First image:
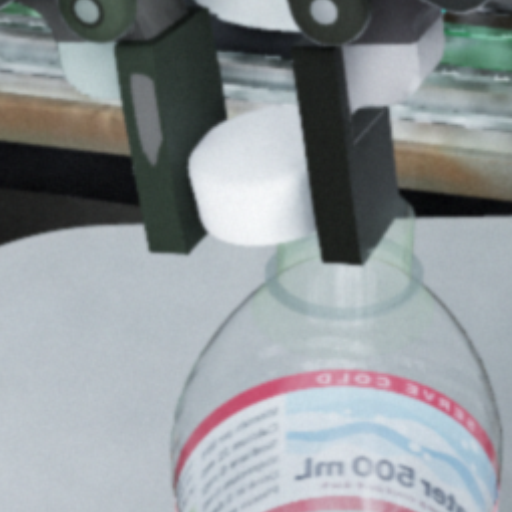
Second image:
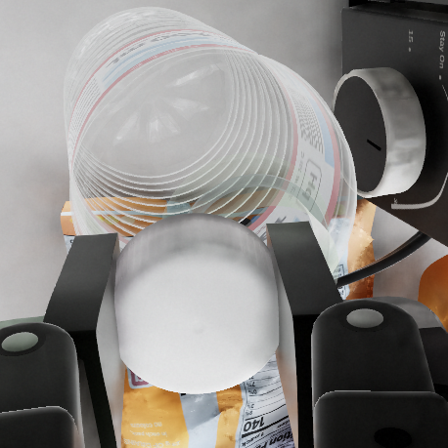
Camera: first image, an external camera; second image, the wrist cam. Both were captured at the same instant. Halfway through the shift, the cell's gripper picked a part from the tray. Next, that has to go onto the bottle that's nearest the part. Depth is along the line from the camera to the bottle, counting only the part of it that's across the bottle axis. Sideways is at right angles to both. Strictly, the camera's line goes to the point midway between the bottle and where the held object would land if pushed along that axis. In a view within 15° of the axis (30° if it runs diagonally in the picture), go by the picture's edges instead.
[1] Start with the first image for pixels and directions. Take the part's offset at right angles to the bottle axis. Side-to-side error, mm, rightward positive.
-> -12 mm
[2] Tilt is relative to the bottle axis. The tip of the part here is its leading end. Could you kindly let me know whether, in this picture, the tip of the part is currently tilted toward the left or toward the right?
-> The tip is tilted toward the right.
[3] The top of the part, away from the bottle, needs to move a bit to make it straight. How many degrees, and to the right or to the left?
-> 11° to the right
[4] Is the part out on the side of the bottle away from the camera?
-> Yes
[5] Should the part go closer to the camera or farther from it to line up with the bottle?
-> Closer
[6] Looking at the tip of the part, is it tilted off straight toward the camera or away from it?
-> Away
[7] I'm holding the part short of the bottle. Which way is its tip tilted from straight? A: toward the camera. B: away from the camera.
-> B
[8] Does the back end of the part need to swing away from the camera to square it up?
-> Yes
